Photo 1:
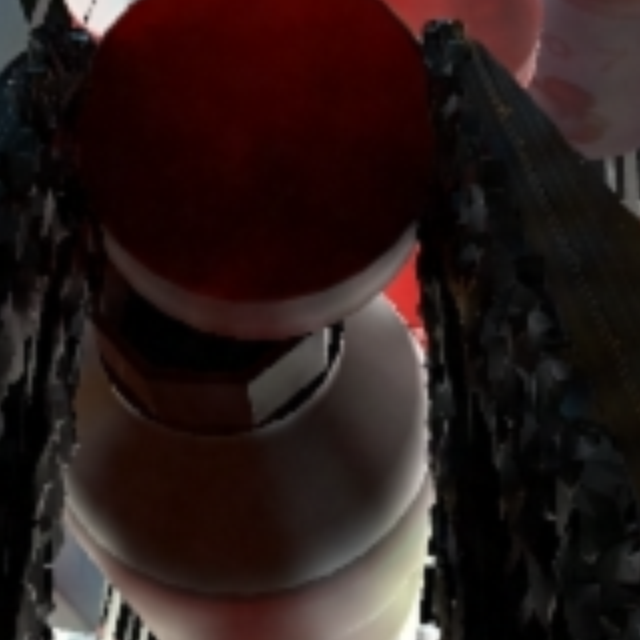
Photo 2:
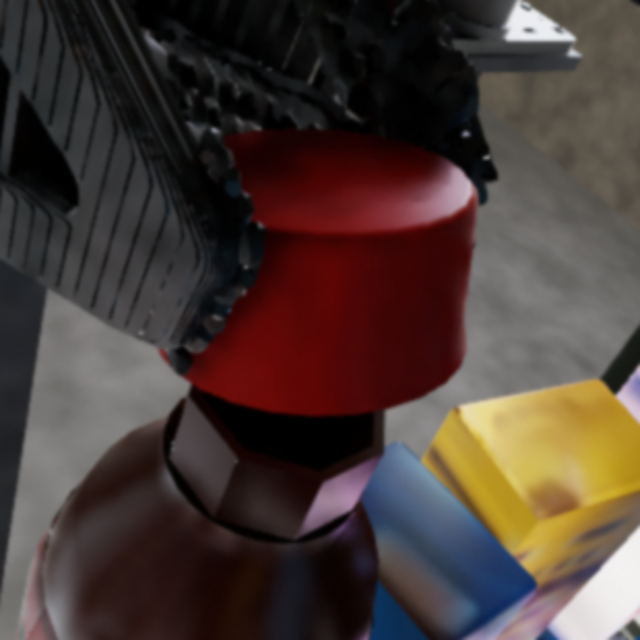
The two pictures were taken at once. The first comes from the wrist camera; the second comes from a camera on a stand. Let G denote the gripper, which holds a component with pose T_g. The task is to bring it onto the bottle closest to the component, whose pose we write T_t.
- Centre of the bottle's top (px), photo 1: (206, 276)
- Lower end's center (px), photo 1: (260, 169)
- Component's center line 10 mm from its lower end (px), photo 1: (258, 139)
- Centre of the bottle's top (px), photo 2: (293, 397)
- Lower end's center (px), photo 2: (310, 325)
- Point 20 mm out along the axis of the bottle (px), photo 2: (350, 265)
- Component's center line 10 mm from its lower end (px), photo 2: (315, 233)
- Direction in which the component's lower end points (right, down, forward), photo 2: [-0.04, 0.88, 0.48]
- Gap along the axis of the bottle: 16 mm
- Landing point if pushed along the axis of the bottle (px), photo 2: (266, 430)
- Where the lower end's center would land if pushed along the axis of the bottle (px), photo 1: (272, 254)
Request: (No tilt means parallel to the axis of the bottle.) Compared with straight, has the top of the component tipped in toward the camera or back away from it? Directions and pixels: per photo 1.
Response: It has tipped 18.5 degrees in toward the camera.
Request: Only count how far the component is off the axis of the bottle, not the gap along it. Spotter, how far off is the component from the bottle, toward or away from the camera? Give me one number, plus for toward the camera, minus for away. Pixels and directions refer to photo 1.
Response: -1 mm
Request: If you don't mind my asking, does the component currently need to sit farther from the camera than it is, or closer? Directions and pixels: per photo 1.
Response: closer
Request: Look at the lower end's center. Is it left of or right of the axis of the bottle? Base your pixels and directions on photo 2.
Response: Left
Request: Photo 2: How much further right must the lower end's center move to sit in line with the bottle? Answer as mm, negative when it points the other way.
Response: 1
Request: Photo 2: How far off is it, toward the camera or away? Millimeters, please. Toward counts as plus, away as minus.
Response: +7 mm
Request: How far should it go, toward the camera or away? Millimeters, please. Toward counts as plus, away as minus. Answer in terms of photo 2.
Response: -7 mm
